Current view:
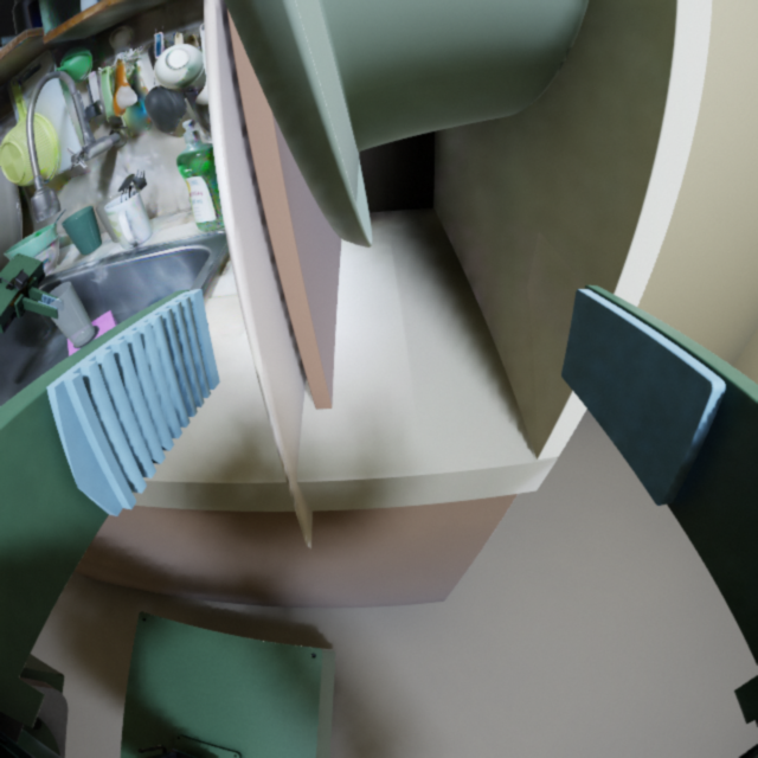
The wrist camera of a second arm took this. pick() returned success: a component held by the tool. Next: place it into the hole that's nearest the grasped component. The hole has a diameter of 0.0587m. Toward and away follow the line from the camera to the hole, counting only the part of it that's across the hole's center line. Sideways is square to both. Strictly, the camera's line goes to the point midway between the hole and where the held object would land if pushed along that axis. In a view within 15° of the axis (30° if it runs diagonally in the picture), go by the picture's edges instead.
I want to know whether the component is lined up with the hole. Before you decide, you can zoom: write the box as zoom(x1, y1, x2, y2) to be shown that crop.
zoom(0, 250, 120, 370)
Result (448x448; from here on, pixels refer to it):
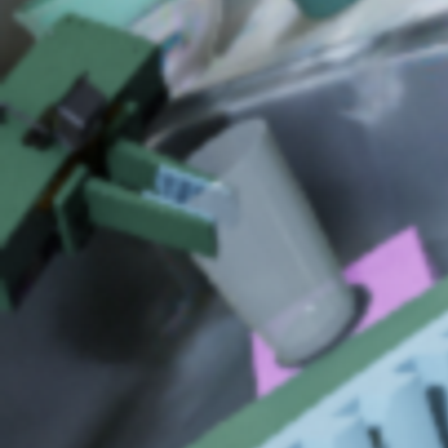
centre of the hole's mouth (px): (323, 326)
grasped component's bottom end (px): (317, 328)
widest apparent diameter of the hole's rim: 107 px
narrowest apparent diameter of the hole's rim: 45 px
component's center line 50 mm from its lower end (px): (269, 256)
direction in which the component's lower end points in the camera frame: [0.08, 0.66, 0.75]
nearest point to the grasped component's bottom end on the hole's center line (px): (320, 321)
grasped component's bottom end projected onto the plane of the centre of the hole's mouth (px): (320, 332)
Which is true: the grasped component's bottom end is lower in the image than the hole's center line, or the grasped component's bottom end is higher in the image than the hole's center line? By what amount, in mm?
Unclear from this view: probably between 2.0 mm higher and 9.0 mm lower. I'd look again from closer, or from another side.
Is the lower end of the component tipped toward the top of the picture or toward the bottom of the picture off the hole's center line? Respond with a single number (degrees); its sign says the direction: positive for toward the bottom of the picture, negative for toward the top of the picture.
-2
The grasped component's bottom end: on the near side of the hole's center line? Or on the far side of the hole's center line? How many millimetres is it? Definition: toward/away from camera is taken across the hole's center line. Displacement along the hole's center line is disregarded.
Hard to tell from this view: probably between 24.0 mm to the near side and 1.0 mm to the far side. I'd look again from closer, or from another side.
